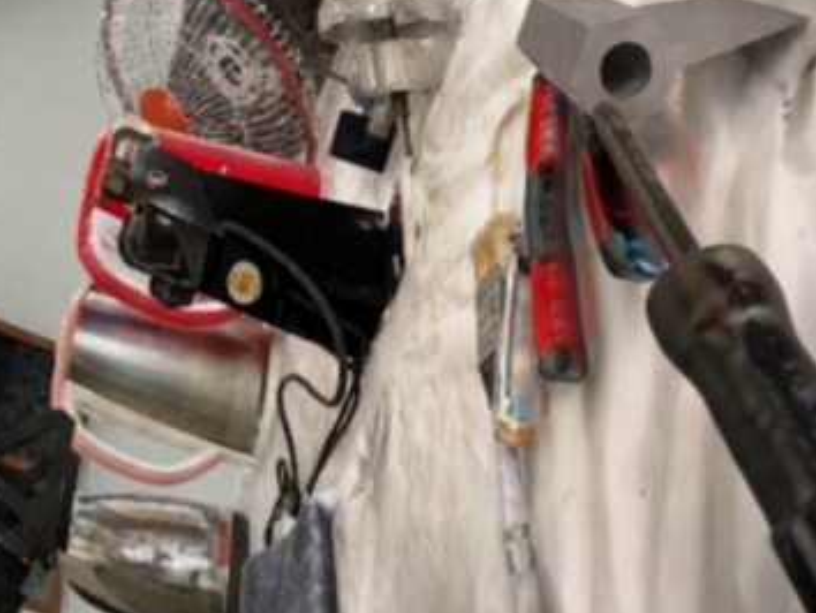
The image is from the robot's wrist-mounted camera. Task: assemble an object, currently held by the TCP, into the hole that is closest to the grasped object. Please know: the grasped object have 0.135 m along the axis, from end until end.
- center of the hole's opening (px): (626, 70)
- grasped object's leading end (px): (598, 103)
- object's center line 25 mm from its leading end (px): (642, 183)
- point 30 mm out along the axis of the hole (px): (690, 108)
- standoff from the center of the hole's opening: 5 mm
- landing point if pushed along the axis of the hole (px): (590, 96)
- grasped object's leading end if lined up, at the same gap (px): (635, 76)
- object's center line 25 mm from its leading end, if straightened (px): (648, 140)
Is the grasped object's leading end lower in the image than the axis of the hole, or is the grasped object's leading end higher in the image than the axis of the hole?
lower
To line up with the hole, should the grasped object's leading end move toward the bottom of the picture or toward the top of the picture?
up
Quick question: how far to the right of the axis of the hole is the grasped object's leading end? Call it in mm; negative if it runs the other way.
-8
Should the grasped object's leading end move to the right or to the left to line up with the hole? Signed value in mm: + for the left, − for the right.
-8
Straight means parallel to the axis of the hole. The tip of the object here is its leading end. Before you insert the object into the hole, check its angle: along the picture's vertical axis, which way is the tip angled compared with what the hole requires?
Up
